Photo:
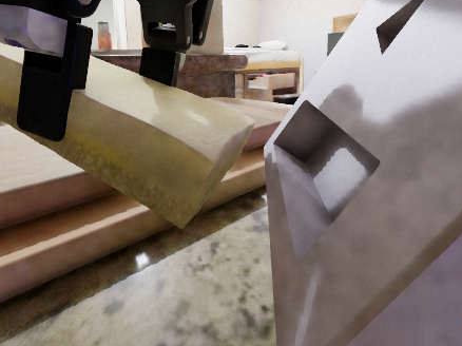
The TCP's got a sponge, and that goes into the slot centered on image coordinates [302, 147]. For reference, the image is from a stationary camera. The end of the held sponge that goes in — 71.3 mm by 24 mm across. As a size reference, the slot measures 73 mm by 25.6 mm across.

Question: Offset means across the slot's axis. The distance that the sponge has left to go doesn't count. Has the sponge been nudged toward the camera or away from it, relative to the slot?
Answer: Away from it
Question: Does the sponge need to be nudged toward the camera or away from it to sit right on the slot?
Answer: Toward it
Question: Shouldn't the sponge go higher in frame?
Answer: Yes
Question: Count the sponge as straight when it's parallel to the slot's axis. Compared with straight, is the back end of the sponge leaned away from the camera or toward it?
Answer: Away from the camera
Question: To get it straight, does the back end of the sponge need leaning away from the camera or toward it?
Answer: Toward the camera
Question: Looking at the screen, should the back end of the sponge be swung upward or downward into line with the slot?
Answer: upward
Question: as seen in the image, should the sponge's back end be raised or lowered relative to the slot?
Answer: it should be raised.
